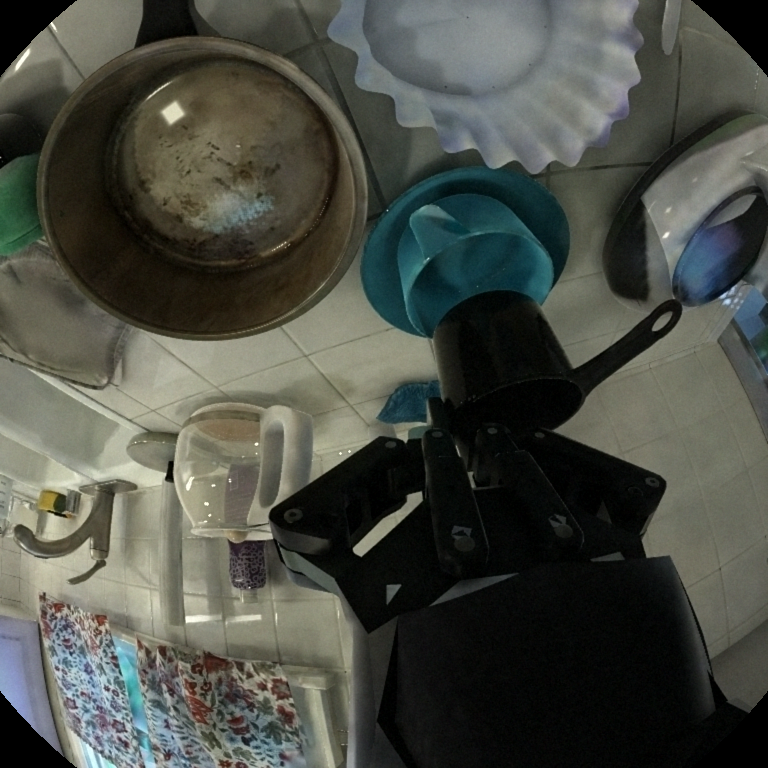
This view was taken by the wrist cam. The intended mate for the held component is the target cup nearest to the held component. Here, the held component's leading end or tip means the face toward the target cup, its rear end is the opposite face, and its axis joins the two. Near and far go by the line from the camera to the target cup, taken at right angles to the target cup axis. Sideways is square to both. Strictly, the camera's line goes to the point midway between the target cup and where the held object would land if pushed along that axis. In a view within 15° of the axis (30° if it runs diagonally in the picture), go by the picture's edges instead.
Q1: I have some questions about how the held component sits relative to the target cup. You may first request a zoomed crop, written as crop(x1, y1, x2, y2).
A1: crop(310, 180, 620, 490)
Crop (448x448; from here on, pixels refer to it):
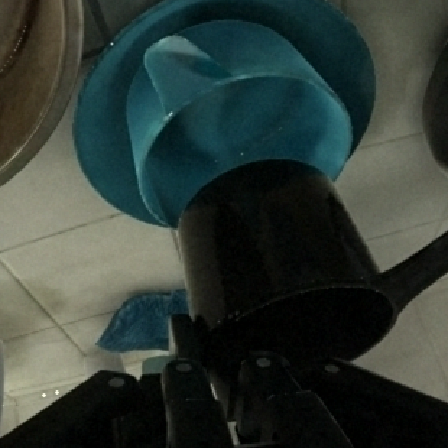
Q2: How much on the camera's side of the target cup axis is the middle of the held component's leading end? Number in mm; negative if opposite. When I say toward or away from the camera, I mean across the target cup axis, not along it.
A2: -14.6
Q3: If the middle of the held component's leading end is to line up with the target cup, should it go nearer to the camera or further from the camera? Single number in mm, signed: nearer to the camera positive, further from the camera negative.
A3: +14.6
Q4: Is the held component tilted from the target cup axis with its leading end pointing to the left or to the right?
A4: Right
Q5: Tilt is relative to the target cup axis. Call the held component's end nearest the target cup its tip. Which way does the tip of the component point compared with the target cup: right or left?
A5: Right
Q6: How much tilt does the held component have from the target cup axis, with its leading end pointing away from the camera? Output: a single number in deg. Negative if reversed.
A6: +4
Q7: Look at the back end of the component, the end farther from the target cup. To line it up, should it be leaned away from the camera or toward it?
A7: Away
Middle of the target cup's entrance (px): (250, 167)
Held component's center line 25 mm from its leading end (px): (274, 265)
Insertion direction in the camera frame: [-0.14, -0.85, 0.51]
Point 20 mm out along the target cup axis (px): (266, 203)
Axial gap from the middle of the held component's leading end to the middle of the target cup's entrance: 14.3 mm
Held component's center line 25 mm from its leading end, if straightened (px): (277, 266)
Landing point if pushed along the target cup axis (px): (247, 192)
